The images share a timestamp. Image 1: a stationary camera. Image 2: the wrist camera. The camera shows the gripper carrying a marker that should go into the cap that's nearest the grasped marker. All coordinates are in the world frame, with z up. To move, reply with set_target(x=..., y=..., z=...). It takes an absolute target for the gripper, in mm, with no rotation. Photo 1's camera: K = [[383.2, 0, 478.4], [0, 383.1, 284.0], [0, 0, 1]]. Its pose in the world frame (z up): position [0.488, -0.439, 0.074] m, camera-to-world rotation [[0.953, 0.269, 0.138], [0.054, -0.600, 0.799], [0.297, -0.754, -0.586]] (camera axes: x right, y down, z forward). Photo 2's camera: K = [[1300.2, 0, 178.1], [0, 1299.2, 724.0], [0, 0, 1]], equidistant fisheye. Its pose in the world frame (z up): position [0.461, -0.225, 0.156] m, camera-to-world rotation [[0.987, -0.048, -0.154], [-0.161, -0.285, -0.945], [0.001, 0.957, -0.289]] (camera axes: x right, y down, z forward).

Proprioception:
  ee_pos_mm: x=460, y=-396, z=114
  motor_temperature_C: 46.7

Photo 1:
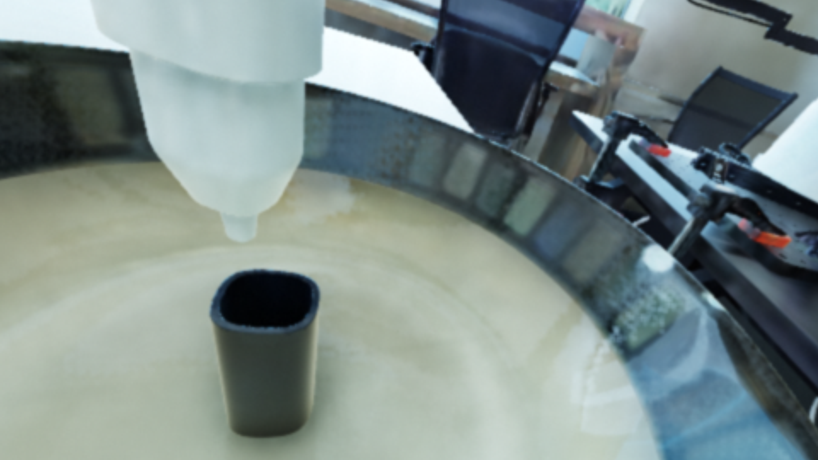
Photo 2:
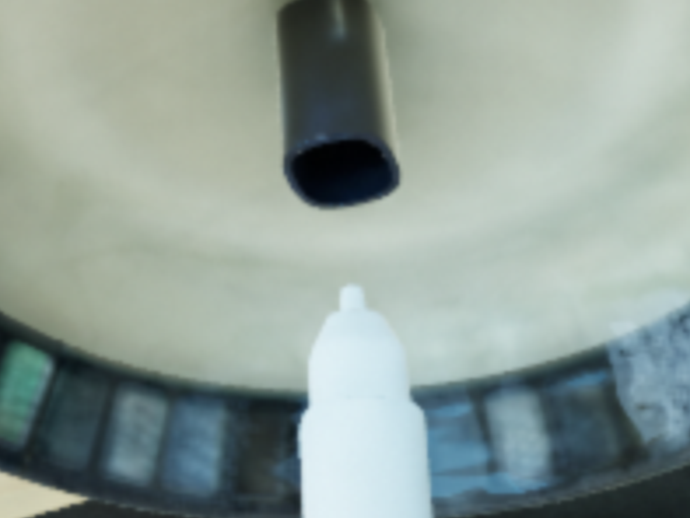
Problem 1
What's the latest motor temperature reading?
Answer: 46.7 C
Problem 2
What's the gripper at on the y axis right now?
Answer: -396
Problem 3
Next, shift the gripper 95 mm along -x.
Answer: set_target(x=365, y=-396, z=114)
